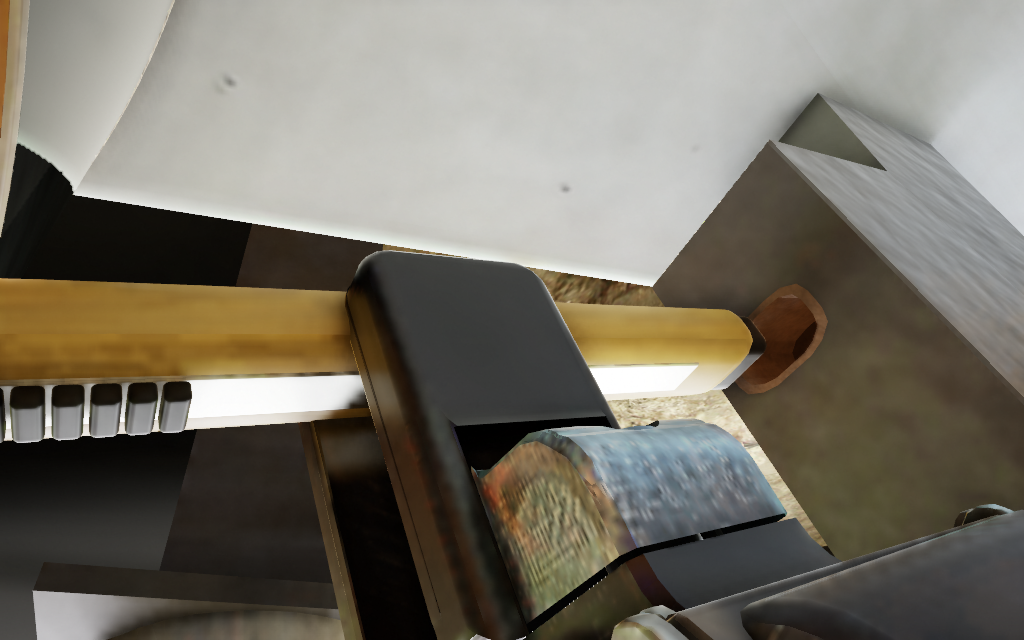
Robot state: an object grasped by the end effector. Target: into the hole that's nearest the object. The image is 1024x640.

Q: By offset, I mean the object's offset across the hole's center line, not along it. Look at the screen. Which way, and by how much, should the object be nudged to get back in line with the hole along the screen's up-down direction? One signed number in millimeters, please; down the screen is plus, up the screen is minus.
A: -1.7 mm
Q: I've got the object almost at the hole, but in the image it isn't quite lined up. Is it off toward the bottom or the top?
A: bottom
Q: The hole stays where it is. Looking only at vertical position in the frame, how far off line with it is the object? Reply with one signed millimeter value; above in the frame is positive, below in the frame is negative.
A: -1.7 mm
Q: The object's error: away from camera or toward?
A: Away from the camera.
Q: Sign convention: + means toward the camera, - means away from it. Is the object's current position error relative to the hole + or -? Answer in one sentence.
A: The error is -.
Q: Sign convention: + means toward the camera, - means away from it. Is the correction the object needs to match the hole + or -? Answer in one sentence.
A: The correction is +.
